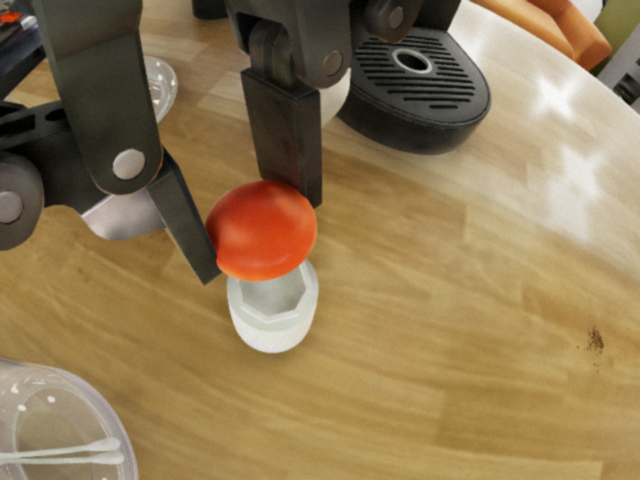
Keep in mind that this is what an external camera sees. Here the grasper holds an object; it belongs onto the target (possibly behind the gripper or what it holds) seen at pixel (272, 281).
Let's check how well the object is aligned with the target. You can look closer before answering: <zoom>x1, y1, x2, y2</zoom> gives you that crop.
<zoom>160, 120, 410, 370</zoom>
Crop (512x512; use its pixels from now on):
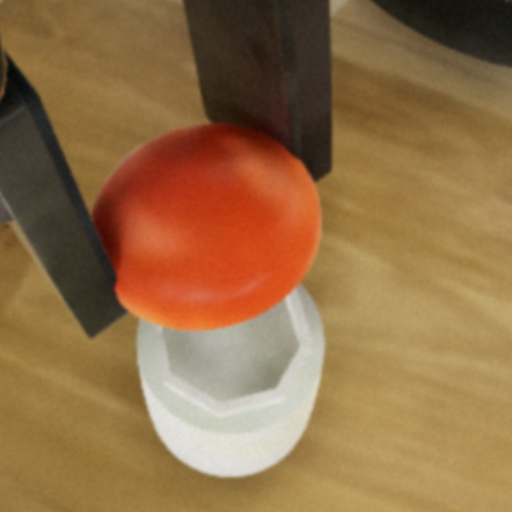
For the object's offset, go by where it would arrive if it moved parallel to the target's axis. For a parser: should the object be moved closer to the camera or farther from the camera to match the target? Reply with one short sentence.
It should be moved closer to the camera.
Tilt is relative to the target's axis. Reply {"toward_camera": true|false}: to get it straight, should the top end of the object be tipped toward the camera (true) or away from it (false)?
{"toward_camera": true}
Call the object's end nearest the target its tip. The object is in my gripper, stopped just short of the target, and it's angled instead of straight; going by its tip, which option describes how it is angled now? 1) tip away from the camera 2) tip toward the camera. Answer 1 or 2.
2
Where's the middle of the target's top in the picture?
(230, 331)
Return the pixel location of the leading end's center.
(206, 231)
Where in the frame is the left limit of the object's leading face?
(97, 242)
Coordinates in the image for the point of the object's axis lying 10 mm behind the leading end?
(193, 179)
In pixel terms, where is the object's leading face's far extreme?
(210, 148)
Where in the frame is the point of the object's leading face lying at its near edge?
(203, 332)
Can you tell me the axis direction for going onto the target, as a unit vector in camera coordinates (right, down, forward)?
[-0.14, 0.41, 0.90]
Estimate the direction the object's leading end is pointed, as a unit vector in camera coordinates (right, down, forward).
[0.02, 0.58, 0.81]
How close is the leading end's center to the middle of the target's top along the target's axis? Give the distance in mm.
15.1 mm
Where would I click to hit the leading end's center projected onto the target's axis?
(231, 295)
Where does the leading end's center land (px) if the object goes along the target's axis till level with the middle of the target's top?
(209, 274)
